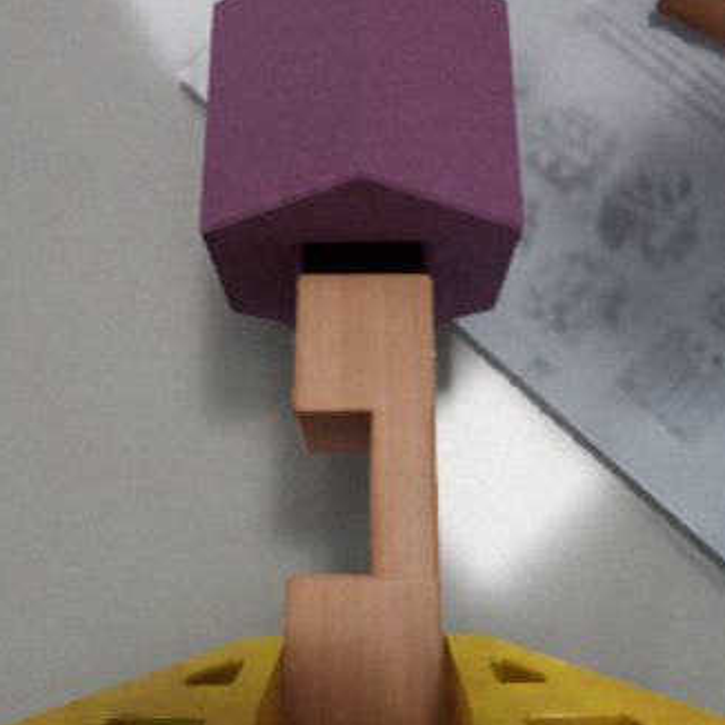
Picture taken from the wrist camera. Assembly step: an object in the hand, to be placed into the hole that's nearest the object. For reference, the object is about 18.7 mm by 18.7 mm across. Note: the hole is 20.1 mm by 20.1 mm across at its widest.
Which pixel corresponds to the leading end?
(365, 304)
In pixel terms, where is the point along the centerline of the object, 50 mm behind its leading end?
(364, 654)
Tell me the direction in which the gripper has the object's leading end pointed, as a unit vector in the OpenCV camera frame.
[0.00, -0.94, 0.35]
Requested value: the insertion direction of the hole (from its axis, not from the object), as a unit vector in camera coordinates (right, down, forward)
[-0.01, -0.96, 0.29]
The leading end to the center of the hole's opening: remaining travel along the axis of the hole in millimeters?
4.7 mm
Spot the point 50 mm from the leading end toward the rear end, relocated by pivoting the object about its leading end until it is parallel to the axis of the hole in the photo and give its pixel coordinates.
(369, 655)
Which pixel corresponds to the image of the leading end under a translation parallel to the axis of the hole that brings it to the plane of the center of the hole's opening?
(365, 276)
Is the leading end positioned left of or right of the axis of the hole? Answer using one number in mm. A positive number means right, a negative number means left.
0.4
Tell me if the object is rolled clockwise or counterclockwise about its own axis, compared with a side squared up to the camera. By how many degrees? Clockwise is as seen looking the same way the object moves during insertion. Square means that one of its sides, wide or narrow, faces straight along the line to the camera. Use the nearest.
counterclockwise, 1°
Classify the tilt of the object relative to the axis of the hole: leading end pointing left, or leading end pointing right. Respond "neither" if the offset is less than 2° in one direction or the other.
neither
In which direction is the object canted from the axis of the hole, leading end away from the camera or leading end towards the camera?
away
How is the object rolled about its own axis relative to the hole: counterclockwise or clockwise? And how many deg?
counterclockwise, 1°
